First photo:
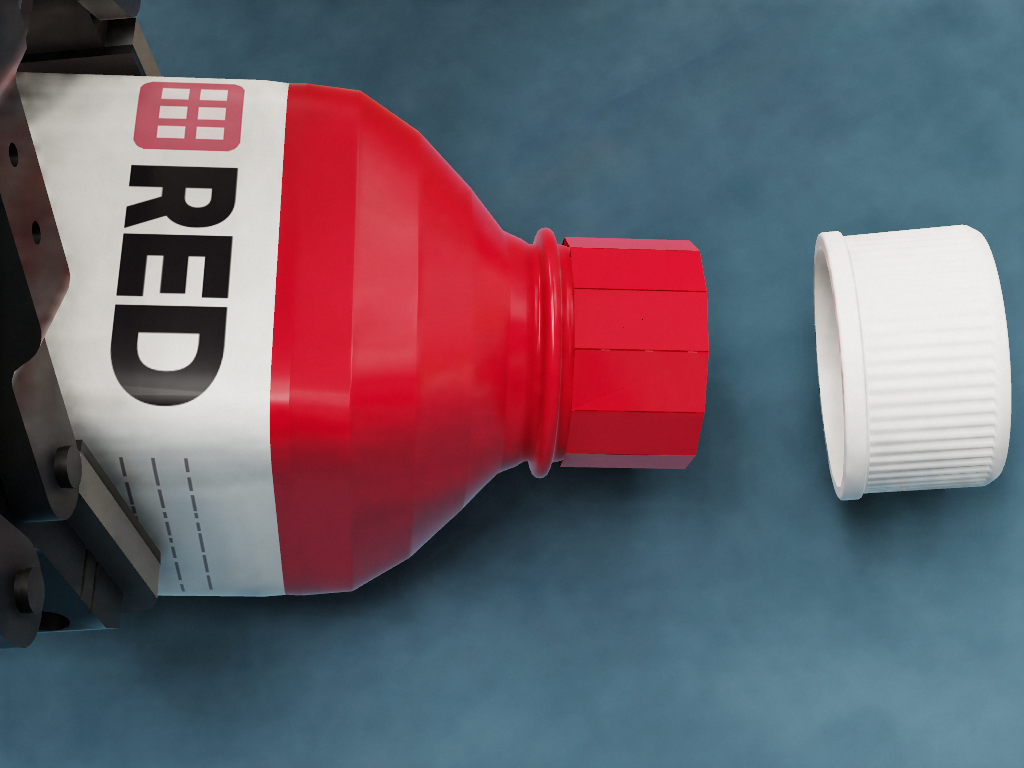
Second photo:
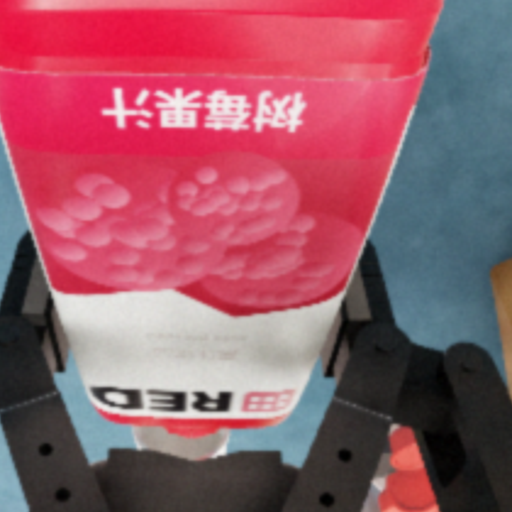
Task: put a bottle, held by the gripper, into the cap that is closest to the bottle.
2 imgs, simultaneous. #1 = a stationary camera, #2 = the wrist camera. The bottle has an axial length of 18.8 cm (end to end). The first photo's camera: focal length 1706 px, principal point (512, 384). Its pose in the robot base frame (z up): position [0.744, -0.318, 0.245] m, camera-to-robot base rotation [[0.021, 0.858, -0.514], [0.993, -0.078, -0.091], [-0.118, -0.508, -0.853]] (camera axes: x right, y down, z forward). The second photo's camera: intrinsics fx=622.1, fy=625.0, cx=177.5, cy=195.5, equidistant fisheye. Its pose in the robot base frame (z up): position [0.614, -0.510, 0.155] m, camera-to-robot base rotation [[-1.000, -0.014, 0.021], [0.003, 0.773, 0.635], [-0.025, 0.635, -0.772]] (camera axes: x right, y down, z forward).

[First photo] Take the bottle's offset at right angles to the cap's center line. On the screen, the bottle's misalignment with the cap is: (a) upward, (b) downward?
(a) upward
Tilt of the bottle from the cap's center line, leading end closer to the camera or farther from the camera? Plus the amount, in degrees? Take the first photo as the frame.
Farther, 9 deg
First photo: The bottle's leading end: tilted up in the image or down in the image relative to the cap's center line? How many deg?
Down, 6 deg
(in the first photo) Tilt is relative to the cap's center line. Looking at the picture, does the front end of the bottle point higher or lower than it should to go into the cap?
lower
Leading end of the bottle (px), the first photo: (687, 354)
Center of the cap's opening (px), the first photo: (828, 367)
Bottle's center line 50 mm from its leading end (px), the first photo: (344, 347)
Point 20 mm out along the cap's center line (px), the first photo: (689, 378)
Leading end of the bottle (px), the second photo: (192, 395)
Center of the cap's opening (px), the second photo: (181, 422)
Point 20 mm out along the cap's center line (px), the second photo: (181, 395)
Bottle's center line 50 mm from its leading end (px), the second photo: (194, 334)
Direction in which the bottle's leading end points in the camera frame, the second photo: [0.01, 0.64, 0.77]
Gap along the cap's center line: 20.0 mm
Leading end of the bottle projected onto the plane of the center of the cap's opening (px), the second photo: (191, 422)
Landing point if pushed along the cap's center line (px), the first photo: (825, 343)
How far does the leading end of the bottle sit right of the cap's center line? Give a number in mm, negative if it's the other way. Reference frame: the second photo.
4.0
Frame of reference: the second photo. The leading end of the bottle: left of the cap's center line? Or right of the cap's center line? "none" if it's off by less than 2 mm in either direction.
Right
